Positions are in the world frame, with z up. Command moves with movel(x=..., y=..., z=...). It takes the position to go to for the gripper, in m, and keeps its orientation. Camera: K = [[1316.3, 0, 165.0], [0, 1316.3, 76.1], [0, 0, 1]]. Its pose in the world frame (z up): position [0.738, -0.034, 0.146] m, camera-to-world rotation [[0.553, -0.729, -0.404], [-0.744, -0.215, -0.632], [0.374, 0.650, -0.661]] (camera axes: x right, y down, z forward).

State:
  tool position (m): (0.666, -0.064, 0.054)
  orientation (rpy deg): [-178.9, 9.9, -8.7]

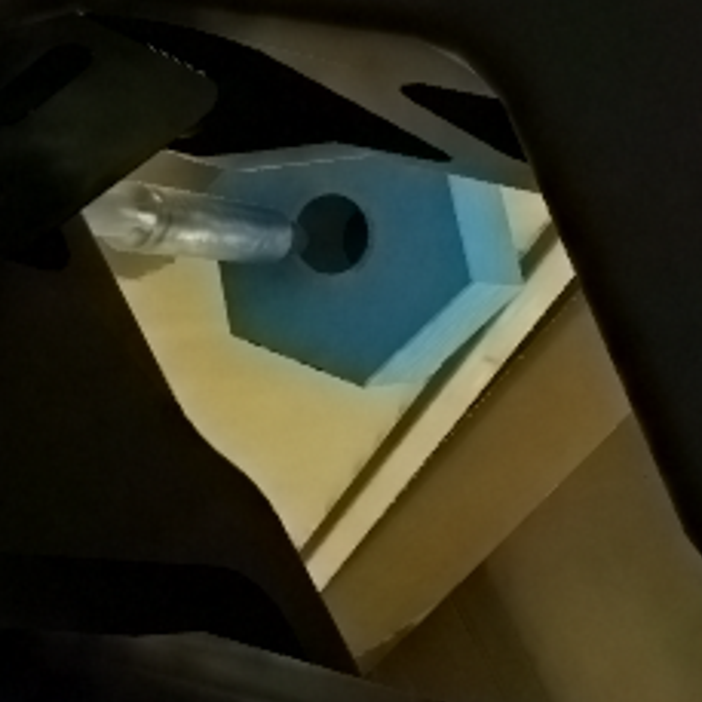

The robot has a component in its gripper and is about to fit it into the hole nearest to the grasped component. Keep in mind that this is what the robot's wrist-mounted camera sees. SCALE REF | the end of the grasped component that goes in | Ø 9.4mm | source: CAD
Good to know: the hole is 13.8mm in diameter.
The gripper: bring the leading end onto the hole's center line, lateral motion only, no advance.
movel(x=0.670, y=-0.065, z=0.056)
